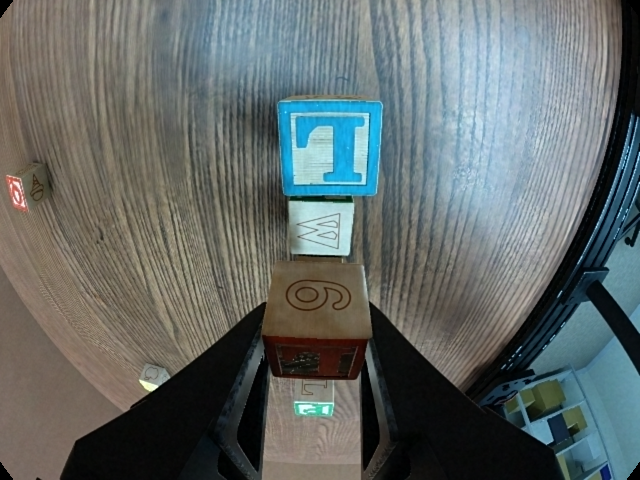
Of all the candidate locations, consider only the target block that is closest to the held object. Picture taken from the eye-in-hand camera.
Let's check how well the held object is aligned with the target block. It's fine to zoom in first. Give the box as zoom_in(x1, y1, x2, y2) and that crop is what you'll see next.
zoom_in(170, 130, 470, 430)
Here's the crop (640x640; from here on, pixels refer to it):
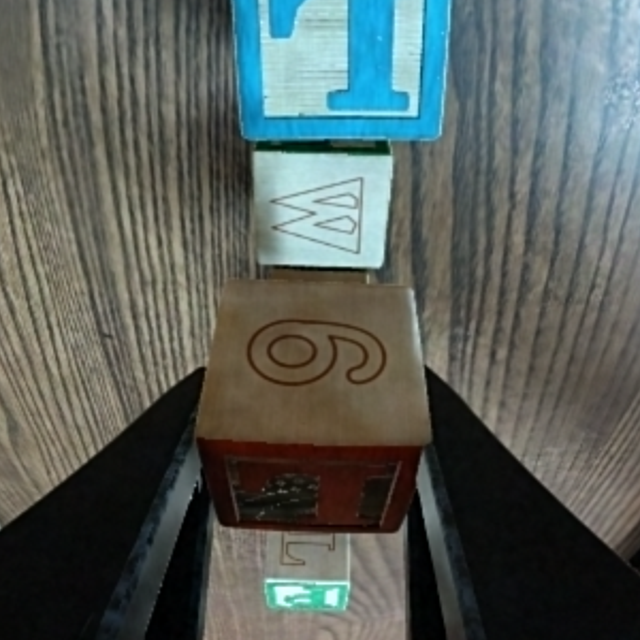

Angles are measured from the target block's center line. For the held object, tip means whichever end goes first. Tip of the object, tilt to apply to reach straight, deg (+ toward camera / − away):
-5°

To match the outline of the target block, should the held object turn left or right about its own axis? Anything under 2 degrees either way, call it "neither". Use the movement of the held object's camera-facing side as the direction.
neither

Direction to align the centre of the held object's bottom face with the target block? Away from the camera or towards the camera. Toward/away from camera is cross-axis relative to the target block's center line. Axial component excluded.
towards

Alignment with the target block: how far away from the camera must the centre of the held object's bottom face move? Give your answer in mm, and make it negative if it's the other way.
-4

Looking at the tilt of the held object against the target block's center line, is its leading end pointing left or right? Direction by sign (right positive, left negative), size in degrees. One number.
0

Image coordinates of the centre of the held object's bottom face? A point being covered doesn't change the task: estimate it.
(316, 340)

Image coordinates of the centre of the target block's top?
(320, 214)

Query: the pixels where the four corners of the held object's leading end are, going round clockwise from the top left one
(223, 273), (413, 281), (391, 393), (236, 387)

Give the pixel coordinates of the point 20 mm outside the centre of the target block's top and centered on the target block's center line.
(318, 268)

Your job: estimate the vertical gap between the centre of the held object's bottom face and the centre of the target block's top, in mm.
36 mm

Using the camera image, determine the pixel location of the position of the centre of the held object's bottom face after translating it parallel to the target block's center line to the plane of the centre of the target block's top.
(320, 228)

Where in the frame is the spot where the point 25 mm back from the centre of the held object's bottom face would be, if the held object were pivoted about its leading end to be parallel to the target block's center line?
(311, 460)
